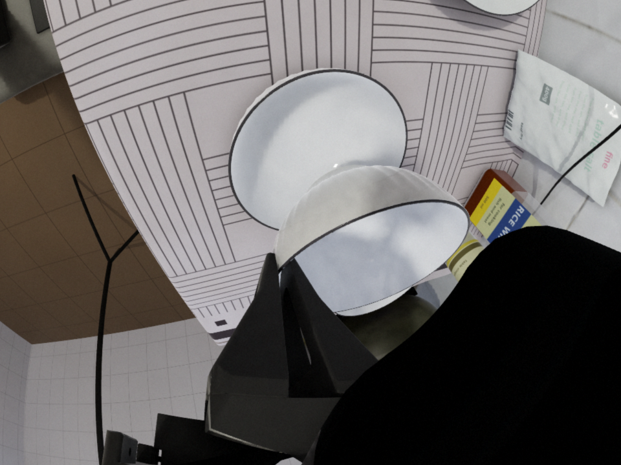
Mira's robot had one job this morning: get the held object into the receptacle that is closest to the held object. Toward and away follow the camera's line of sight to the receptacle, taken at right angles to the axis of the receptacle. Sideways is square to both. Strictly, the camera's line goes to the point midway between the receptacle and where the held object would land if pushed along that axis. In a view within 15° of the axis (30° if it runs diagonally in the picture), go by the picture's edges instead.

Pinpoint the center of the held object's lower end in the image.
[344, 196]
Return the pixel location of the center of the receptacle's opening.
[326, 163]
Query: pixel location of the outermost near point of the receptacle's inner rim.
[275, 91]
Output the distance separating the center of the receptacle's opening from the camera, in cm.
17.6 cm
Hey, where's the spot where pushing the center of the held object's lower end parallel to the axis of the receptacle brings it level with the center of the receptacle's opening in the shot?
[339, 189]
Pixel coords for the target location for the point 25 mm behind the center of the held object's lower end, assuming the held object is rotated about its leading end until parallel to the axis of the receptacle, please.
[360, 222]
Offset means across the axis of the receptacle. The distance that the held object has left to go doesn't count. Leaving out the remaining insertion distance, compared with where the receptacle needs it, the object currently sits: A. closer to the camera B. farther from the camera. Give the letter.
B
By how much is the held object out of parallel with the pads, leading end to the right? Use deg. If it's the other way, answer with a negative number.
-13
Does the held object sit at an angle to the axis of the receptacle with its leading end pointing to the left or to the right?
right
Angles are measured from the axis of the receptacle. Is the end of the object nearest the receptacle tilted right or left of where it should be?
right
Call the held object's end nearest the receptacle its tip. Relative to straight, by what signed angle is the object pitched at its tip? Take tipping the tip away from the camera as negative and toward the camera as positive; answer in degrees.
+6°
